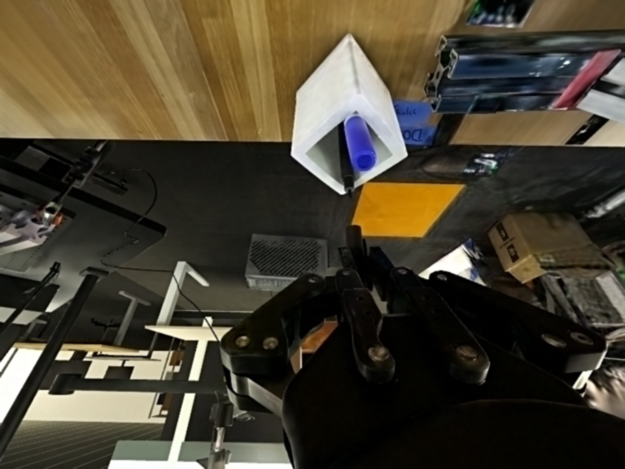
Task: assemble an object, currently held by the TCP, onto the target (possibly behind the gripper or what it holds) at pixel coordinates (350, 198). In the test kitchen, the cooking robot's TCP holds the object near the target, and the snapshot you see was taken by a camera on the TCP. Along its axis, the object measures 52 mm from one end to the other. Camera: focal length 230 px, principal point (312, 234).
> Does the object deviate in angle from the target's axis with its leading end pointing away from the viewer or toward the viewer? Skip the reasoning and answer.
toward

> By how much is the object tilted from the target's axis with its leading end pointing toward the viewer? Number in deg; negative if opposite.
9

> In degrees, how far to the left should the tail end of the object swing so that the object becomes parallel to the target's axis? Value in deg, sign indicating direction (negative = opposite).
0
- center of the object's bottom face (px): (353, 228)
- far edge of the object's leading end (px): (353, 231)
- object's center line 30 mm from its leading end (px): (356, 265)
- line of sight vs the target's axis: 50°
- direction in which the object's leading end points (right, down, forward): [-0.02, -0.92, 0.39]
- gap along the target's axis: 30.1 mm
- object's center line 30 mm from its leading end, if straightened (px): (356, 262)
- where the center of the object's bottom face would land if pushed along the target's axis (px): (350, 198)
